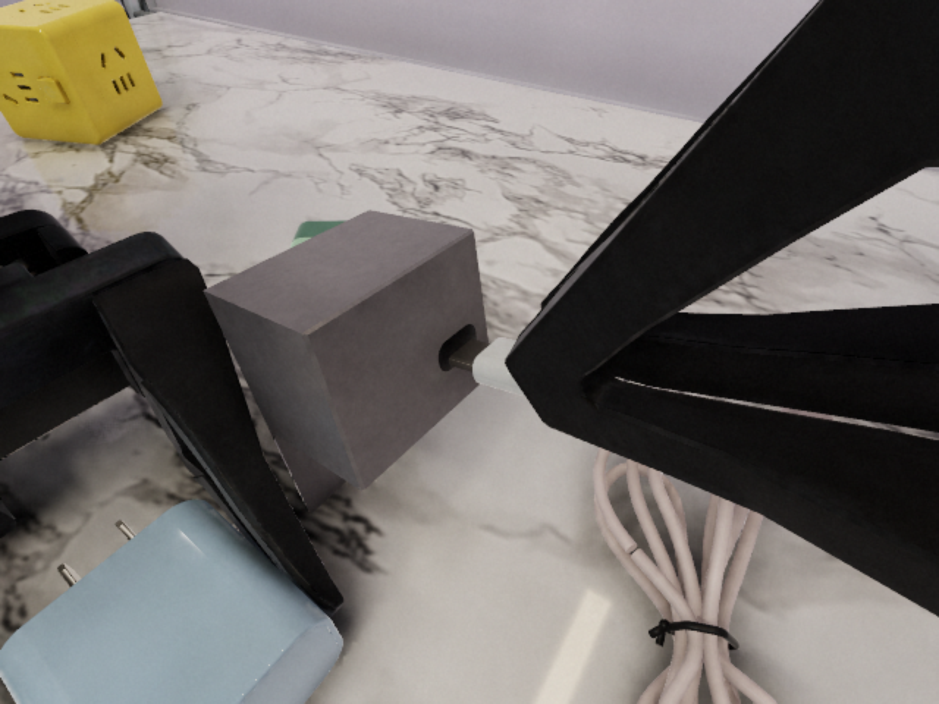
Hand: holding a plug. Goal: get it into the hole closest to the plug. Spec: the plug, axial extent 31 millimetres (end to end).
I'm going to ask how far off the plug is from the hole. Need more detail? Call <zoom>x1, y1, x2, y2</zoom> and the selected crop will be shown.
<zoom>400, 280, 550, 430</zoom>
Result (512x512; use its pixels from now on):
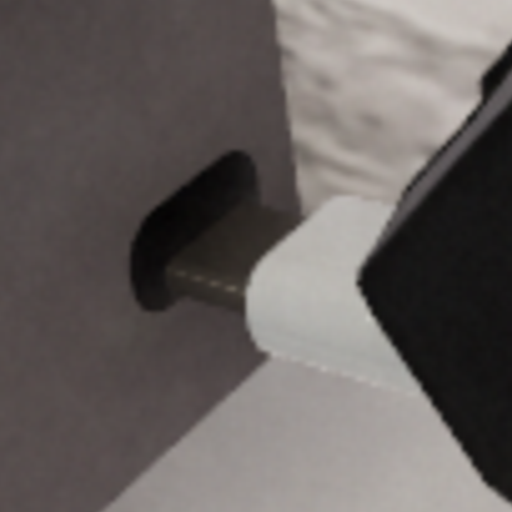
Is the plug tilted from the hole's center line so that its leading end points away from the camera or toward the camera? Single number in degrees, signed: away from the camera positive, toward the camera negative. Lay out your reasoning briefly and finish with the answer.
If it were straight, the plug would be seen about 55° from end-on
It's seen about 51° from end-on
Its back end leans 55 - 51 = 4° toward the camera, so its leading end points away from the camera
Answer: 4
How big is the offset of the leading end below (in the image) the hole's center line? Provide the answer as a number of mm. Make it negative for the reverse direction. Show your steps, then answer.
Leading end at (209, 247), hole at (197, 230)
Gap along the axis ≈ 0.9 mm
Pushed straight in, it lands at (196, 242)
Its miss has a component of 11.1 px down in the image
Scale that way ≈ 16.97 px/mm
Offset = 11.1 / 16.97 = 0.7 mm
Answer: 0.7
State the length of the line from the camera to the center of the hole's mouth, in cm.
10.4 cm
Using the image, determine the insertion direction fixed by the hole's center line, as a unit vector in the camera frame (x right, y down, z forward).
[-0.78, -0.28, 0.57]
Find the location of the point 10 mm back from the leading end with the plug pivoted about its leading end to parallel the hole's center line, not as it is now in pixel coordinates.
(347, 297)
